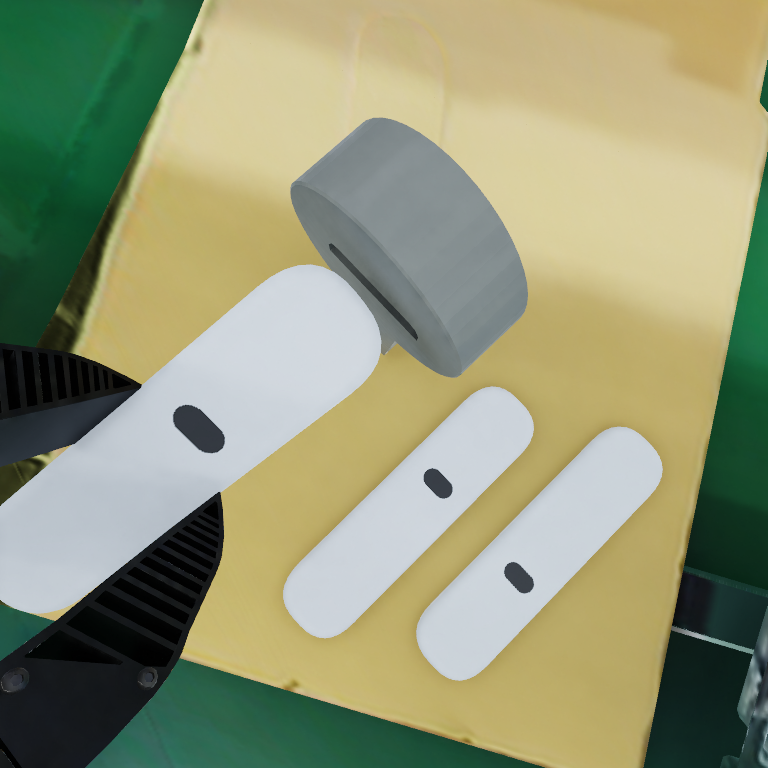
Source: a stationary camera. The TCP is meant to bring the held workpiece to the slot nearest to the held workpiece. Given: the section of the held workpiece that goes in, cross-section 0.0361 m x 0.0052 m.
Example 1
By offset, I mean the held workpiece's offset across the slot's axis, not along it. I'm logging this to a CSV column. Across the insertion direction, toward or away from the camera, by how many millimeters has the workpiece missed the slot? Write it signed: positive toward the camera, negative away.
17.2
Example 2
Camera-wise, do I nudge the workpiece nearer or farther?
farther
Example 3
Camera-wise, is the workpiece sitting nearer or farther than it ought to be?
nearer
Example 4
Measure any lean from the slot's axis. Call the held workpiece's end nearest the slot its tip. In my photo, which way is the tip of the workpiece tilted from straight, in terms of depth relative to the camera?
Toward the camera
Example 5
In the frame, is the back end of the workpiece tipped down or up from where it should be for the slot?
up
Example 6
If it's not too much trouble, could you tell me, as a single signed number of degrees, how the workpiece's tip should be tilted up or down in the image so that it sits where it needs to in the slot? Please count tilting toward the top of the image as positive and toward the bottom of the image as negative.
+3.4°
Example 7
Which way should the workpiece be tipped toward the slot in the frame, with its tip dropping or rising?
rising
